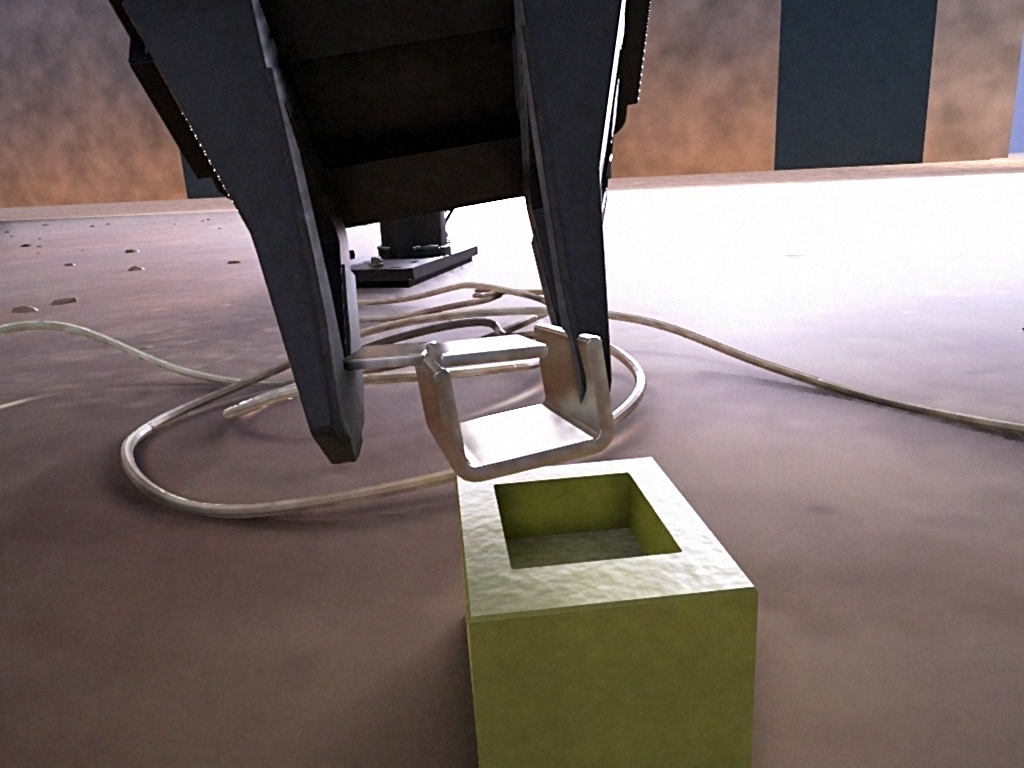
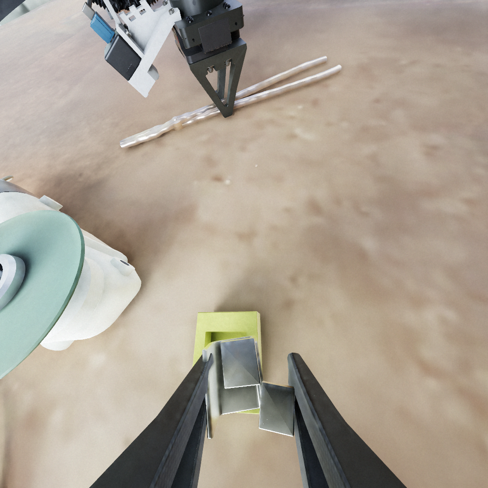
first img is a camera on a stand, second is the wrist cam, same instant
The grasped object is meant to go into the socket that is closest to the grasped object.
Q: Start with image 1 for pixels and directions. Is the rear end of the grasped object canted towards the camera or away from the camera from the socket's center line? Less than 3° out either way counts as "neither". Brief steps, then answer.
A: Leading end at (515, 445)
20 mm back along its center line: (494, 331)
If it were straight, that would be at (509, 331)
The difference has a component of 2.2 px away from the camera
At about 1.28 px/mm, that's 2.2 / 1.28 = 1.7 mm
Its rear end leans asin(1.7 / 20) = 5° that way, so its leading end points towards the camera
Answer: away
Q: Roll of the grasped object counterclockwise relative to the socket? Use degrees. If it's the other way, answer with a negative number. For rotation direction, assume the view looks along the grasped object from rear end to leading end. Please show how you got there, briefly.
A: Across its leading end, its midline runs from (446, 461) to (581, 429)
Matched to the socket, that would run from (445, 459) to (583, 431)
So it's rolled about 8° counterclockwise
Answer: 8
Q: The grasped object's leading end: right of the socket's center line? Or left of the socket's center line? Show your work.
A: Leading end at (515, 445), socket at (577, 514)
Gap along the axis ≈ 13.1 mm
Pushed straight in, it lands at (518, 515)
Its miss has a component of 58.7 px left
Scale that way ≈ 5.69 px/mm
Offset = 58.7 / 5.69 = 10.3 mm
Answer: left
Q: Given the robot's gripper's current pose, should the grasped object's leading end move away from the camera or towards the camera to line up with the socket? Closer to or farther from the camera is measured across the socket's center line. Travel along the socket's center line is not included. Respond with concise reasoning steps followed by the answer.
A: Image 1: leading end at (515, 445), socket at (577, 514)
Image 2: leading end at (236, 371), socket at (224, 361)
Let g be the gap along the axis, d the offset away from image 1's camera, and s the offset to the right in image 1
s ≈ -10.3 mm
In image 1 it looks 11.9 mm out along the axis: 0.9 g + 0.44 d + 0.02 s = 11.9
In image 2 it looks 7.4 mm across the axis (down is positive): 0.74 d - 0.67 s = 7.4
Solving: g = 13.1 mm, d = 0.7 mm
Answer: towards
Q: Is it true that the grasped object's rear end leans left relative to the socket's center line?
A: yes
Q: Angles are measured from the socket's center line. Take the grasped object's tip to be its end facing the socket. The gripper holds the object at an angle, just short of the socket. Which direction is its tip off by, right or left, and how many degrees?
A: Right, 7 degrees
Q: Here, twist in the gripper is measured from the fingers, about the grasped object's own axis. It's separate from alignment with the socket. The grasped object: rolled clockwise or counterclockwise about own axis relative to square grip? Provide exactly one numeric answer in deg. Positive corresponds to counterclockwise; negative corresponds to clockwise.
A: 9
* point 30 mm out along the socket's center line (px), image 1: (572, 347)
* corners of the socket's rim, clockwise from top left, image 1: (493, 484), (628, 472), (683, 552), (511, 569)
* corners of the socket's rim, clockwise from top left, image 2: (205, 331), (246, 331), (246, 397), (200, 395)
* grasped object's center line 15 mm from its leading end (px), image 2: (234, 384)
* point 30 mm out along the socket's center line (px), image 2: (208, 374)
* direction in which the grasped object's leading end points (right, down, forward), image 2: [0.03, 0.32, 0.95]
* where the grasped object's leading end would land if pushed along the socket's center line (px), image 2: (240, 366)
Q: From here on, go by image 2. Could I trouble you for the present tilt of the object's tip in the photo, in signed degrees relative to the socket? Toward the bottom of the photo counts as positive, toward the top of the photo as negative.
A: -6°
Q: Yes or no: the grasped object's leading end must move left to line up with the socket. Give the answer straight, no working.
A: yes
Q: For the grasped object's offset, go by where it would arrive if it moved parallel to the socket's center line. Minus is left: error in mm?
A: 10.2 mm
